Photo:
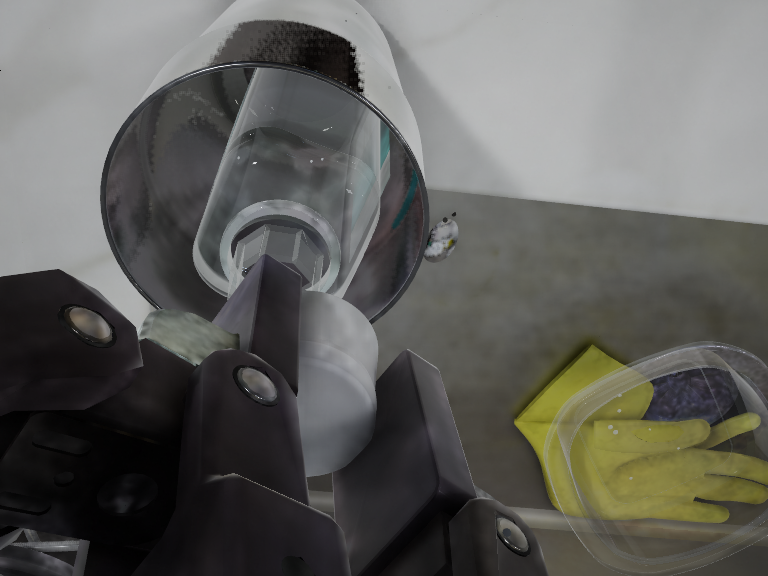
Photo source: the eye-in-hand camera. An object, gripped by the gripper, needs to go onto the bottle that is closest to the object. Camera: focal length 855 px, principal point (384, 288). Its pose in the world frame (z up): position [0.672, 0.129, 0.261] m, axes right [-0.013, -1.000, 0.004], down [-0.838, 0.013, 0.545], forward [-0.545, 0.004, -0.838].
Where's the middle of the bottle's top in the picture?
(273, 292)

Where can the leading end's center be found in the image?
(309, 347)

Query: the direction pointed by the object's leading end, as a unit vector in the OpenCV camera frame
[0.02, -0.54, 0.84]

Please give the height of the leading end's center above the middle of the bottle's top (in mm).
20.4

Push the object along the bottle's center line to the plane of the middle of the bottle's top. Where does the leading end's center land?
(316, 281)

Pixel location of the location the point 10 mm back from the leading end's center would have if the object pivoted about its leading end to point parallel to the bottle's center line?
(304, 385)

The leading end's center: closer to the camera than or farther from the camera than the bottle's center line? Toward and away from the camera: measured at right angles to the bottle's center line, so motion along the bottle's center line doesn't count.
closer

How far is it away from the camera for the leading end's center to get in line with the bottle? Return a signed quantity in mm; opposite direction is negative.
3.9

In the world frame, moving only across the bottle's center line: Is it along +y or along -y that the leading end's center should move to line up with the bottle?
+y

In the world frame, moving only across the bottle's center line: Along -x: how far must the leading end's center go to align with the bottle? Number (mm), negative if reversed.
2.3

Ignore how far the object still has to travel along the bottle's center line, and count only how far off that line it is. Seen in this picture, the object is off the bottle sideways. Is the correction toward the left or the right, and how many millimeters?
Toward the left, 7.7 mm

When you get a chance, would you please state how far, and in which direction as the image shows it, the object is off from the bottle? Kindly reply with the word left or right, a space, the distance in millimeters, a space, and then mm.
right 7.7 mm

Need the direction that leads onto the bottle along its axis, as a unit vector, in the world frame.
[0.00, 0.00, -1.00]

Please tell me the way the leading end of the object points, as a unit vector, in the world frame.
[-0.01, -0.02, -1.00]
